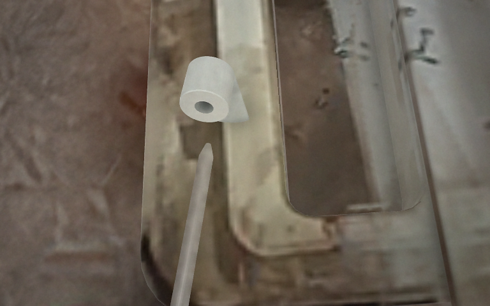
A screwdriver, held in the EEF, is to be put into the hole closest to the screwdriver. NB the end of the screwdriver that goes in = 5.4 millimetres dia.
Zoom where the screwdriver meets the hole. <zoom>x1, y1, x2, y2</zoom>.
<zoom>140, 70, 290, 220</zoom>
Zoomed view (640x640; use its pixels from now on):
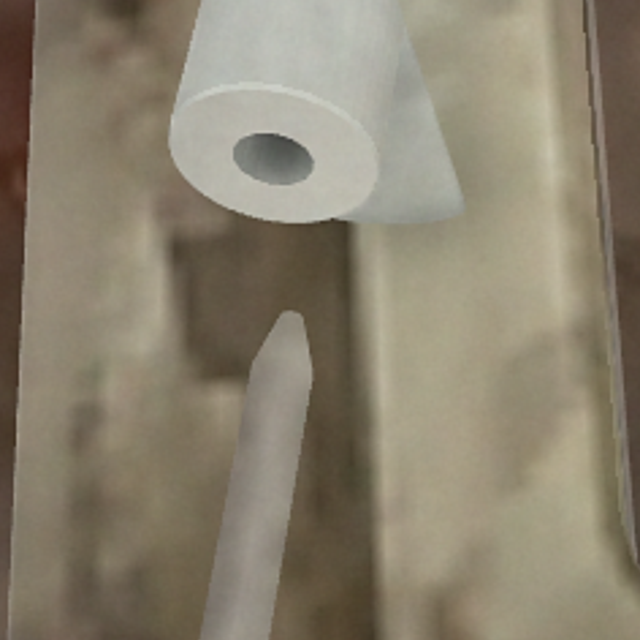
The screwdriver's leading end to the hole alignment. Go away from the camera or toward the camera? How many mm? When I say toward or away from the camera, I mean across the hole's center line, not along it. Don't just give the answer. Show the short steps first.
Leading end at [292, 312], hole at [273, 159]
Gap along the axis ≈ 10.1 mm
Pushed straight in, it lands at [310, 220]
Its miss has a component of 51.4 px away from the camera
Scale that way ≈ 6.65 px/mm
Offset = 51.4 / 6.65 = 7.7 mm
Answer: Toward, 7.7 mm
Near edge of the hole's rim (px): [277, 134]
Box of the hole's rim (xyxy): [233, 133, 313, 184]
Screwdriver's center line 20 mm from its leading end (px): [255, 516]
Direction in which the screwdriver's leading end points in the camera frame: [0.10, -0.85, 0.52]
